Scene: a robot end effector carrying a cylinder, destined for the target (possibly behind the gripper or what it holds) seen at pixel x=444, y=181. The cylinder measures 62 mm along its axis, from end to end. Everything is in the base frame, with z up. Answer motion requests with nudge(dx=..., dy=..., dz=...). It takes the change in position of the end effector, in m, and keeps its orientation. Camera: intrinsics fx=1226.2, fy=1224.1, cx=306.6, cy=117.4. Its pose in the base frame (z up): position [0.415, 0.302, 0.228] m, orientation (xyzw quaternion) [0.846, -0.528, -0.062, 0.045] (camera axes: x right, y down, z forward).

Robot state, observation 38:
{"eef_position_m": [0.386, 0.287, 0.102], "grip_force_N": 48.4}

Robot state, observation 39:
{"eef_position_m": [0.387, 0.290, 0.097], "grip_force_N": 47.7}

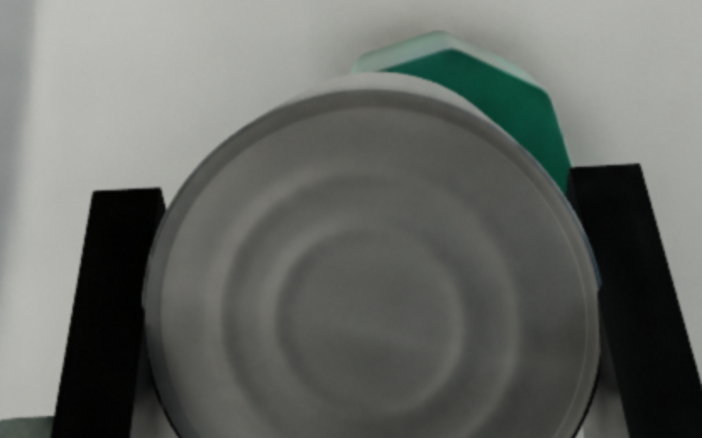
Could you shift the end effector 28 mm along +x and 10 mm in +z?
nudge(dx=0.028, dy=0.000, dz=0.010)
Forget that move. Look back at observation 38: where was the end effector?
[0.386, 0.287, 0.102]
